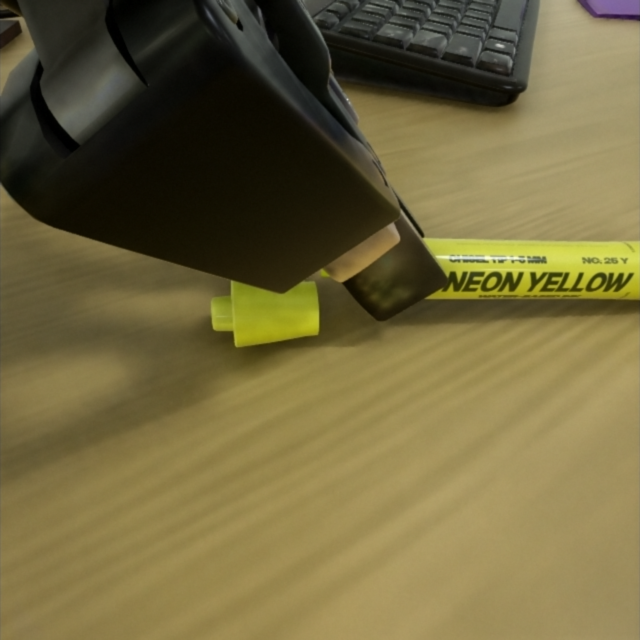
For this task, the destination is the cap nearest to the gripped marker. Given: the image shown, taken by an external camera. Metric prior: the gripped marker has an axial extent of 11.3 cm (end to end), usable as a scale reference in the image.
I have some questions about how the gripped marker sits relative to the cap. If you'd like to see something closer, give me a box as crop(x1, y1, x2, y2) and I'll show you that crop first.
crop(170, 140, 410, 380)
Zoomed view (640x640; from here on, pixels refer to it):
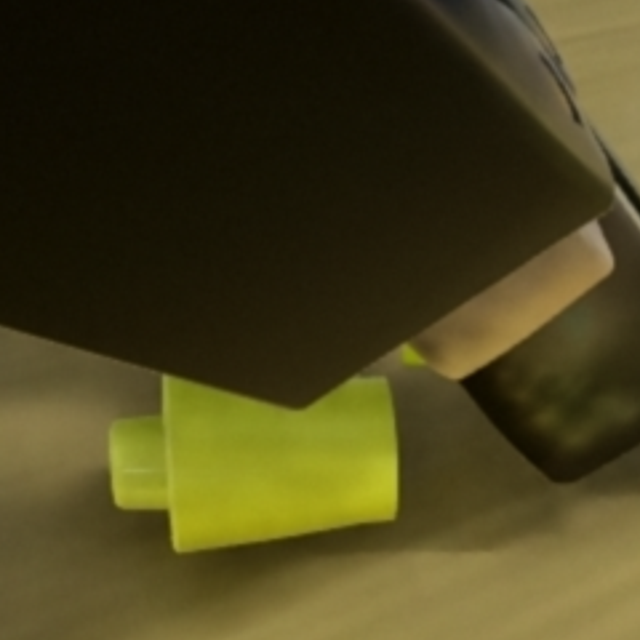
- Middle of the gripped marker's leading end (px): (401, 345)
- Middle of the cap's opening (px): (388, 448)
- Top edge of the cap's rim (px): (384, 385)
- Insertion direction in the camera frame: [-0.99, 0.06, -0.12]
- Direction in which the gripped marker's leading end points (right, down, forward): [-0.98, 0.01, -0.18]
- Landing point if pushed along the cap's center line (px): (385, 345)
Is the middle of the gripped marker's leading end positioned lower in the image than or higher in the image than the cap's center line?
Higher
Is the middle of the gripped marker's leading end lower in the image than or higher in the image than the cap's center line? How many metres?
Higher, 0.010 m
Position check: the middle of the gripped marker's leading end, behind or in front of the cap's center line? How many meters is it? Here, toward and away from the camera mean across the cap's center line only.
Can't tell exactly from this view: somewhere between 0.011 m in front and 0.000 m. I'd look again from closer, or from another side.
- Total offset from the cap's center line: 0.011 m
